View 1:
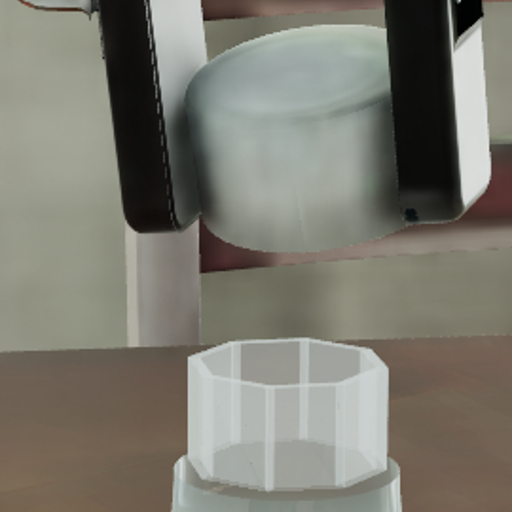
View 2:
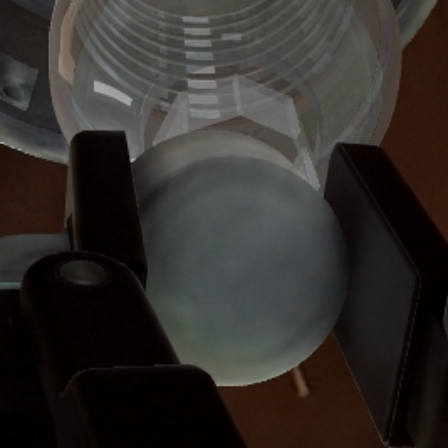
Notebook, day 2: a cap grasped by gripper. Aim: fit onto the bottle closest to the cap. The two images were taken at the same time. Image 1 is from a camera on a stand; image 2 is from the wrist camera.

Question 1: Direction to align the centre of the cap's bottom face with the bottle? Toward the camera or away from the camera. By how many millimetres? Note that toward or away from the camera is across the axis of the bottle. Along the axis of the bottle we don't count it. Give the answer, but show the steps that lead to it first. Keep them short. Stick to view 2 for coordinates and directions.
View 2: leading end at (209, 238), bottle at (235, 182)
View 1: leading end at (325, 197), bottle at (287, 362)
Let g be the gap along the axis, d the offset away from view 2's camera, and s the offset to the right in view 2
s ≈ -4.5 mm
In view 2 it looks 7.1 mm out along the axis: 0.45 g + 0.89 d + 0.02 s = 7.1
In view 1 it looks 19.8 mm out along the axis: 0.97 g + 0.25 d + 0.01 s = 19.8
Solving: g = 21.1 mm, d = -2.6 mm
=> 2.6 mm away
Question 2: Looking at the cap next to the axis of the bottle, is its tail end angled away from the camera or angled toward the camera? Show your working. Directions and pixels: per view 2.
Leading end at (209, 238)
10 mm back along its center line: (222, 259)
If it were straight, that would be at (212, 276)
The difference has a component of 14.8 px toward the camera
At about 6.88 px/mm, that's 14.8 / 6.88 = 2.2 mm
Its tail end leans asin(2.2 / 10) = 13° that way, so its leading end points away from the camera
=> Toward
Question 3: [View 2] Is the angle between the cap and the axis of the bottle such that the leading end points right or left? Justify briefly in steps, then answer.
Leading end at (209, 238)
10 mm back along its center line: (222, 259)
If it were straight, that would be at (212, 276)
The difference has a component of 11.8 px right
At about 7.97 px/mm, that's 11.8 / 7.97 = 1.5 mm
Its tail end leans asin(1.5 / 10) = 9° that way, so its leading end points left
=> Left
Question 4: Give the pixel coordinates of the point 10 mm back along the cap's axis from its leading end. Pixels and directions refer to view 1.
(313, 122)
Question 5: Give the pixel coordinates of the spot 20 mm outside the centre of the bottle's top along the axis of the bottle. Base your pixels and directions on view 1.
(288, 202)
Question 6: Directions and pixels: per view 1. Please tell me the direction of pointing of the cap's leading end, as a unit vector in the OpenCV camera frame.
[0.17, 0.88, 0.44]
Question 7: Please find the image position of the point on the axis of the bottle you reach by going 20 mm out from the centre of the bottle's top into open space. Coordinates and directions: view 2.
(243, 248)
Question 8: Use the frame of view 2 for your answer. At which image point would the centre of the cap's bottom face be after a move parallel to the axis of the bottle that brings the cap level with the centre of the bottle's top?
(204, 169)
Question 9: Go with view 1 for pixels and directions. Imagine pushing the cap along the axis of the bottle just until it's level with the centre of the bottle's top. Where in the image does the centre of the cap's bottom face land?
(323, 368)
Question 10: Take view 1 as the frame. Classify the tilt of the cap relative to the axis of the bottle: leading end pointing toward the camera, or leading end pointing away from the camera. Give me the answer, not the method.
Away
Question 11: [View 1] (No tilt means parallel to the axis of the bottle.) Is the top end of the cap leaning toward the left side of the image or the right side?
Left side
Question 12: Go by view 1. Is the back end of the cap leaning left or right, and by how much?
Left, 9°
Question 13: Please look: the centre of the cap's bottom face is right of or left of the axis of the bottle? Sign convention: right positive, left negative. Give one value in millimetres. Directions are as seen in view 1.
4.4
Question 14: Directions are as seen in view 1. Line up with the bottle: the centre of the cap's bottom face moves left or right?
Left
